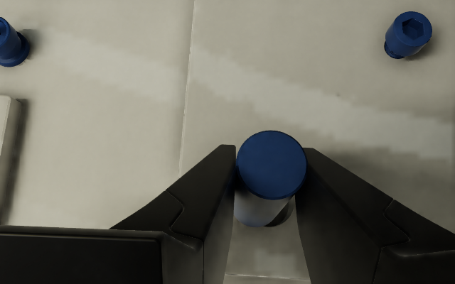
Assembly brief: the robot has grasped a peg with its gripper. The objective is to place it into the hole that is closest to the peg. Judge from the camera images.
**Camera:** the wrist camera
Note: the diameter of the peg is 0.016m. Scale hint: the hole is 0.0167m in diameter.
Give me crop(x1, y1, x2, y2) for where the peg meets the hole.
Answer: crop(150, 124, 310, 284)
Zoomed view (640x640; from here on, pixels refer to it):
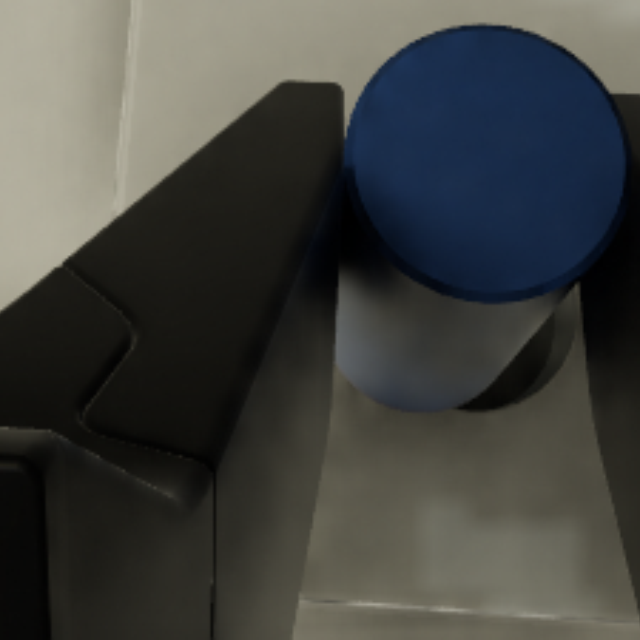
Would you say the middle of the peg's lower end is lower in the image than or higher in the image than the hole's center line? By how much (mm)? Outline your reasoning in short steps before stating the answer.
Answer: Leading end at (419,315), hole at (475,307)
Gap along the axis ≈ 1.3 mm
Pushed straight in, it lands at (418,316)
Its miss has a component of 9.8 px toward the bottom of the picture
Scale that way ≈ 12.1 px/mm
Offset = 9.8 / 12.1 = 0.8 mm
=> lower, 0.8 mm
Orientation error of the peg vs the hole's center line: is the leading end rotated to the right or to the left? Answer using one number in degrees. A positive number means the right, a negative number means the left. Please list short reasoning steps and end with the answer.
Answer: Leading end at (419,315)
30 mm back along its center line: (455,234)
If it were straight, that would be at (446,273)
The difference has a component of 9.6 px to the right
At about 15.26 px/mm, that's 9.6 / 15.26 = 0.6 mm
Its top leans asin(0.6 / 30) = 1° that way, so its leading end points to the left
=> -1
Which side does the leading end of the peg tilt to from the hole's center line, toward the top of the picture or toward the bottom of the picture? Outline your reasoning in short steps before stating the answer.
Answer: Leading end at (419,315)
30 mm back along its center line: (455,234)
If it were straight, that would be at (446,273)
The difference has a component of 39.3 px toward the top of the picture
At about 15.22 px/mm, that's 39.3 / 15.22 = 2.6 mm
Its top leans asin(2.6 / 30) = 5° that way, so its leading end points toward the bottom of the picture
=> down
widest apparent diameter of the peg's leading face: 197 px
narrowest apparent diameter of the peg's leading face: 191 px
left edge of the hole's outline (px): (373,307)
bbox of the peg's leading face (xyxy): [322, 220, 516, 413]
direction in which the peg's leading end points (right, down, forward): [-0.02, 0.31, 0.95]
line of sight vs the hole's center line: 8 deg
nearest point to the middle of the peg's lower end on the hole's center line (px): (477,305)
